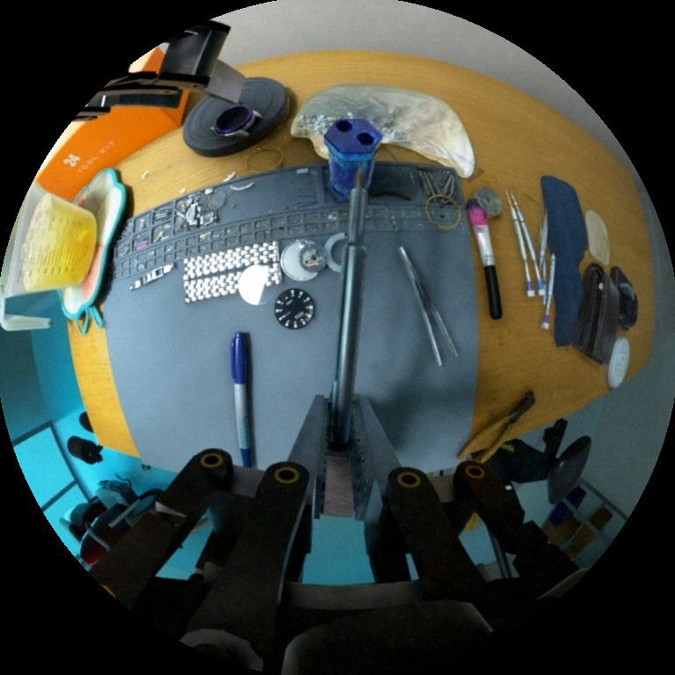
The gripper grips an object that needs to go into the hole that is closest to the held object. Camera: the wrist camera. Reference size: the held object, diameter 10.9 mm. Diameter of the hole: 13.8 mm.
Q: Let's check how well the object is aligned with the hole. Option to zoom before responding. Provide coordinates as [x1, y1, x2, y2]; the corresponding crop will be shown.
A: [280, 380, 380, 480]
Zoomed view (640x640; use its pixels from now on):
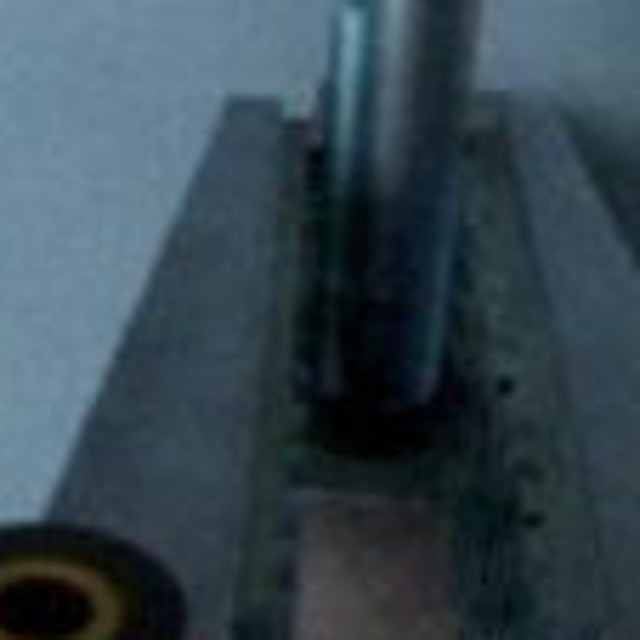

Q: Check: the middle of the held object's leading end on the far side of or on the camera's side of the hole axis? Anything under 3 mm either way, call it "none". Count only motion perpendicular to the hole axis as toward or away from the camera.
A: none

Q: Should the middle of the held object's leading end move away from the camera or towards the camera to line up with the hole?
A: towards

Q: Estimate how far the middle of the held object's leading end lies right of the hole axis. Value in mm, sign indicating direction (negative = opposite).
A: 0

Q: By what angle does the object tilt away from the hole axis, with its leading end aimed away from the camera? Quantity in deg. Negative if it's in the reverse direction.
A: 2

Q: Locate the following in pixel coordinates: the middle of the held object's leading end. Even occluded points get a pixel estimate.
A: [369, 376]

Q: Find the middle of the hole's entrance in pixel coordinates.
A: [367, 410]

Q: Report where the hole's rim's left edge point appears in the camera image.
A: [282, 402]

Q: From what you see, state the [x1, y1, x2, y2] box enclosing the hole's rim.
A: [282, 366, 452, 459]

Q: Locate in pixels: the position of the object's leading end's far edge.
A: [372, 340]

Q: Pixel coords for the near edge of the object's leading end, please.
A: [365, 414]

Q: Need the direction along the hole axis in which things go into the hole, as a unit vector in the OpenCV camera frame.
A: [-0.08, 0.99, 0.14]

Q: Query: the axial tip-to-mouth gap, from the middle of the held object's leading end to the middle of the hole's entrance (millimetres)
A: 2

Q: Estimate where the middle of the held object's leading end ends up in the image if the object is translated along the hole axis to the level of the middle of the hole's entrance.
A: [367, 399]
